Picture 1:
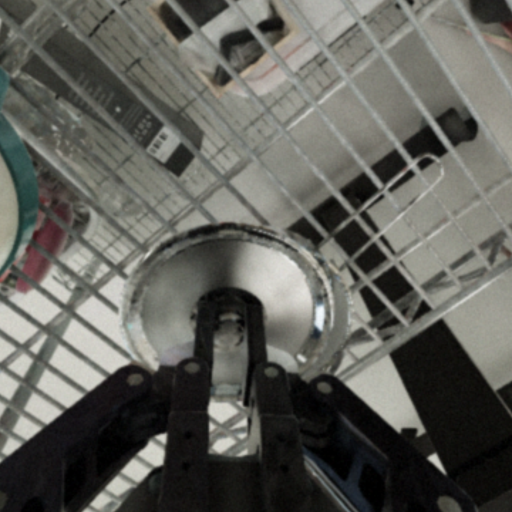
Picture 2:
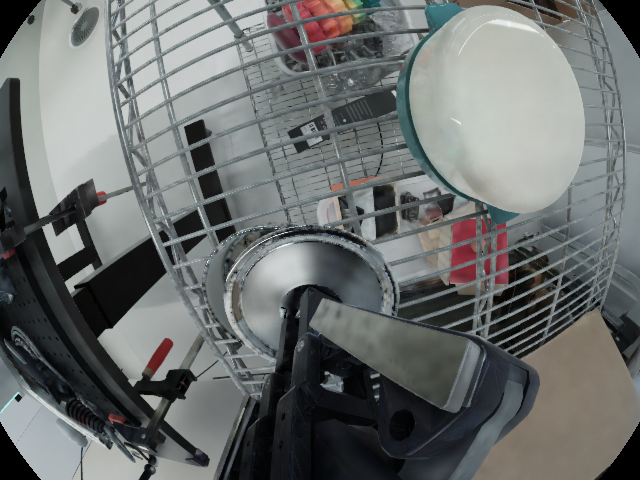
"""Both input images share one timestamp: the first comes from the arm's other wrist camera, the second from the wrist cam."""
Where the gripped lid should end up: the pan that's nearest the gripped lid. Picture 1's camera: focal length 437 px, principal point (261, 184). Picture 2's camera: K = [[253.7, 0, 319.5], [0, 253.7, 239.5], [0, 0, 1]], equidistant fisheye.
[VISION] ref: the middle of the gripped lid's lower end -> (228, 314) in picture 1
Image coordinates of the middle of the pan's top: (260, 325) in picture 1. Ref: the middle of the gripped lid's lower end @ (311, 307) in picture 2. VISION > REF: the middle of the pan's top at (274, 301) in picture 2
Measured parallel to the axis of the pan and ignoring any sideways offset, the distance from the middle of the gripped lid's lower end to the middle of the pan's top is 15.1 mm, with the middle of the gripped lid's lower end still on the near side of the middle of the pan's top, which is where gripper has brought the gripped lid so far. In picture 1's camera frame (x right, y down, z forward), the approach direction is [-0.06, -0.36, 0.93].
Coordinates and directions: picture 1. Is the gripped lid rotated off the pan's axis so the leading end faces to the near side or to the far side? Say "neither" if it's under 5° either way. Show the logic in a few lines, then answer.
If it were straight, the gripped lid would be seen about 37° from end-on
It's seen about 37° from end-on
Its tail end leans 37 - 37 = 0°
Answer: neither
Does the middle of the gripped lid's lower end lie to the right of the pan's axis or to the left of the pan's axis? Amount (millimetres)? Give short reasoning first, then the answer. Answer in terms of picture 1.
Leading end at (228, 314), pan at (260, 325)
Gap along the axis ≈ 15.1 mm
Pushed straight on, it lands at (228, 295)
Its miss has a component of 30.7 px left
Scale that way ≈ 1.97 px/mm
Offset = 30.7 / 1.97 = 15.6 mm
Answer: Left, 15.6 mm
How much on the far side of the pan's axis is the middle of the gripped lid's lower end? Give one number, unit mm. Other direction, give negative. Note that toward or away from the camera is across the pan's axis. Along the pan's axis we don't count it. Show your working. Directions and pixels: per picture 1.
Picture 1: leading end at (228, 314), pan at (260, 325)
Picture 2: leading end at (311, 307), pan at (274, 301)
Let g be the gap along the axis, d the offset away from picture 1's camera, and s the offset to the right in picture 1
s ≈ -15.5 mm
In picture 1 it looks -5.9 mm out along the axis: 0.63 g + 0.78 d + 0.04 s = -5.9
In picture 2 it looks 20.9 mm across the axis (right is positive): -0.99 d - 0.13 s = 20.9
Solving: g = 15.2 mm, d = -19.1 mm
Answer: -19.1
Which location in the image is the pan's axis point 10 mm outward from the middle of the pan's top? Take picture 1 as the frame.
(261, 338)
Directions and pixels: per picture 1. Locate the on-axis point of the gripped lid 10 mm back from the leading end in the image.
(228, 328)
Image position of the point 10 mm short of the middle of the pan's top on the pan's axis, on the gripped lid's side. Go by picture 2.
(272, 311)
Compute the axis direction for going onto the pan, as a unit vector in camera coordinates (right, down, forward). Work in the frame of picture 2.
[-0.02, -0.34, 0.94]
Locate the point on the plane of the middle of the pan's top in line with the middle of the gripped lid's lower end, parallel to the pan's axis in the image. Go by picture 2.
(311, 293)
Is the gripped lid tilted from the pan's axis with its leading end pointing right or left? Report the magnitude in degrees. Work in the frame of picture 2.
Left, 1°
